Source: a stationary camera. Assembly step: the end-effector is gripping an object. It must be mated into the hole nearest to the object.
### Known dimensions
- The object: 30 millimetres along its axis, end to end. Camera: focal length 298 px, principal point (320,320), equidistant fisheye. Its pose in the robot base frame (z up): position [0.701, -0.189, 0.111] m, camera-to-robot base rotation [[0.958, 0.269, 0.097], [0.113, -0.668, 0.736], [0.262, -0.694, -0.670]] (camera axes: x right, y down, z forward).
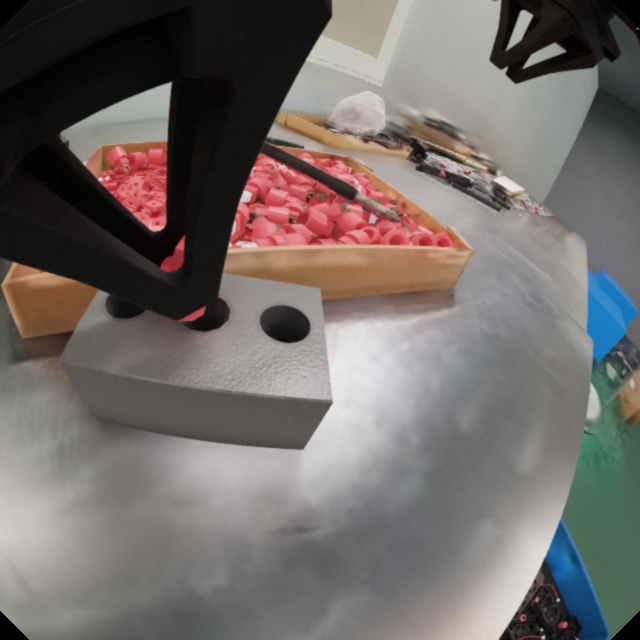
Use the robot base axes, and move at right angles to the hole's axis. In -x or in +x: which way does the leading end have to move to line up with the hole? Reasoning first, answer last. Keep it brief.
Move right ≈ 8.1 mm, along [0.90, 0.45, 0.00]
Move away from the camera ≈ 0.5 mm, along [-0.45, 0.90, 0.00]
x: 8.1 × 0.9 + 0.5 × -0.45 = 7.1 mm
=> +x
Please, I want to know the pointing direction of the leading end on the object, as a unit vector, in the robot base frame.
[-0.20, -0.18, -0.96]
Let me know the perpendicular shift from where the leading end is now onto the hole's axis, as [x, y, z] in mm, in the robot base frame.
[7.0, 4.0, 0.0]
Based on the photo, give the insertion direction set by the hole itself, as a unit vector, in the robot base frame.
[0.00, 0.00, -1.00]
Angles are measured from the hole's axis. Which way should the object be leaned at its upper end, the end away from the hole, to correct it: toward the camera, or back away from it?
Toward the camera
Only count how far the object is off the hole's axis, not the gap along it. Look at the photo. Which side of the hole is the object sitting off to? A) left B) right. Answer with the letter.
A
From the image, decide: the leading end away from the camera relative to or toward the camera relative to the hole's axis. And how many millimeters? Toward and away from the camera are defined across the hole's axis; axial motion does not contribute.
Toward, 0.5 mm
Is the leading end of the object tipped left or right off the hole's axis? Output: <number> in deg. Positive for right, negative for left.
-15
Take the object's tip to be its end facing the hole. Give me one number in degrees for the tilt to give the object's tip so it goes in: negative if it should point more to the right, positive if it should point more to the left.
-15°
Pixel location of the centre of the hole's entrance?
(203,311)
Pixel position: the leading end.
(179,304)
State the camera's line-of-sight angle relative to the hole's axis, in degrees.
46°
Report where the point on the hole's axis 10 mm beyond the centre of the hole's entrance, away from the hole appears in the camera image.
(203,288)
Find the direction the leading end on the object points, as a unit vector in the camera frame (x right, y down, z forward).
[-0.46, 0.74, 0.49]
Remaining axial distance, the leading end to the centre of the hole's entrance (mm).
4.1 mm
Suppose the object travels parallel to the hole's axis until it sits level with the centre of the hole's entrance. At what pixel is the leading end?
(180,313)
